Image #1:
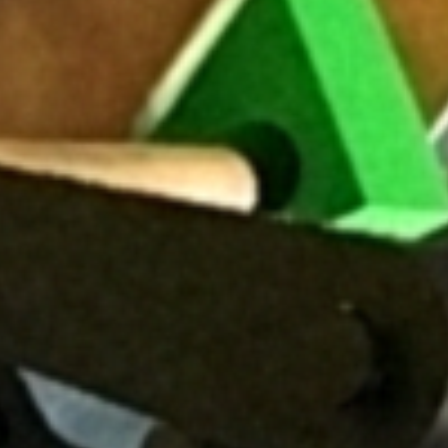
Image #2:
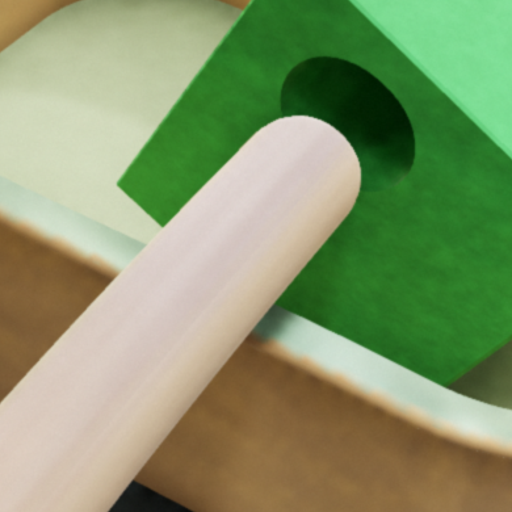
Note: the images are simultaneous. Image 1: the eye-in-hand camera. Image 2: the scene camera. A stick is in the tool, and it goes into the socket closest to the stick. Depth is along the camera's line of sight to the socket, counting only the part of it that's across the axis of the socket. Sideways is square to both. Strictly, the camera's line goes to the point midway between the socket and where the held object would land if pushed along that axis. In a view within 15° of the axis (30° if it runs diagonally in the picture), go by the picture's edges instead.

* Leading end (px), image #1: [229, 188]
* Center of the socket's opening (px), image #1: [252, 172]
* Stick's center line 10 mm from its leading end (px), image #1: [199, 189]
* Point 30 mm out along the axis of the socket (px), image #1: [167, 159]
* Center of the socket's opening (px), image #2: [346, 126]
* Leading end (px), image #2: [318, 154]
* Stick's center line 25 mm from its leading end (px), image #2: [224, 267]
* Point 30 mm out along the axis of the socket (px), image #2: [225, 252]
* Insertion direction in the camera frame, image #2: [0.46, -0.61, 0.65]
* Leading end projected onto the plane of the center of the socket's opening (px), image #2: [362, 108]
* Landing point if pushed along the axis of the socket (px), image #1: [260, 192]

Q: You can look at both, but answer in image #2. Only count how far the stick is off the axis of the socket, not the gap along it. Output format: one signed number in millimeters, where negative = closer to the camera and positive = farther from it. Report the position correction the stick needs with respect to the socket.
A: 4.4

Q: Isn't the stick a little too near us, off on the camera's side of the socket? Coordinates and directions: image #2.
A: Yes

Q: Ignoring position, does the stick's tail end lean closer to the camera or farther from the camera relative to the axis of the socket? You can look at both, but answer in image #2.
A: Closer

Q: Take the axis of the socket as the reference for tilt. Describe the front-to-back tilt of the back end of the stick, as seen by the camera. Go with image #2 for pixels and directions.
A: Leaning toward the camera

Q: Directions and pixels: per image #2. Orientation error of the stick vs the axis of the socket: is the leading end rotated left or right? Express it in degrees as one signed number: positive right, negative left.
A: -3

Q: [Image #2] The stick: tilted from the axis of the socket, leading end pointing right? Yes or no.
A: No
